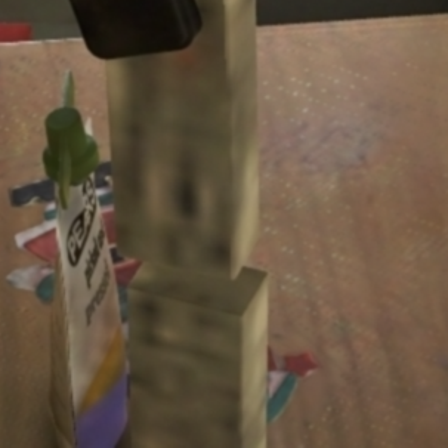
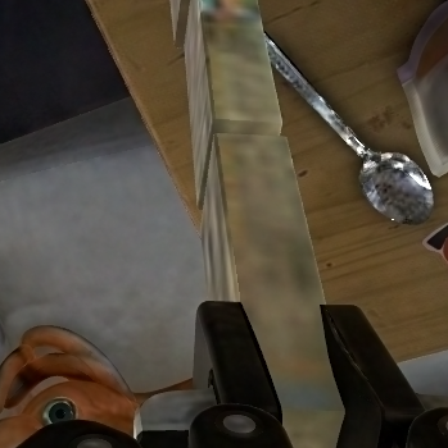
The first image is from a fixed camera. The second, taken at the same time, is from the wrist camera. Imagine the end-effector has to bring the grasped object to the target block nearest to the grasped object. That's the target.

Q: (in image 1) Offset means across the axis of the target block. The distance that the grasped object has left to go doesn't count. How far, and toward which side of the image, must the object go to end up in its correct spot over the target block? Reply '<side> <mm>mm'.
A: right 1.7mm

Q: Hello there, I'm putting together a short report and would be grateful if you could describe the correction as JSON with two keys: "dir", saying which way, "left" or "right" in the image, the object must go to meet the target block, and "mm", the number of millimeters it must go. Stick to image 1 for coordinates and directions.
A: {"dir": "right", "mm": 1.7}

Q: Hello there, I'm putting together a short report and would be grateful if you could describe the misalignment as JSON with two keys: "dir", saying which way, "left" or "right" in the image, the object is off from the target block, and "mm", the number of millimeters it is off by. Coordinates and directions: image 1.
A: {"dir": "left", "mm": 1.7}
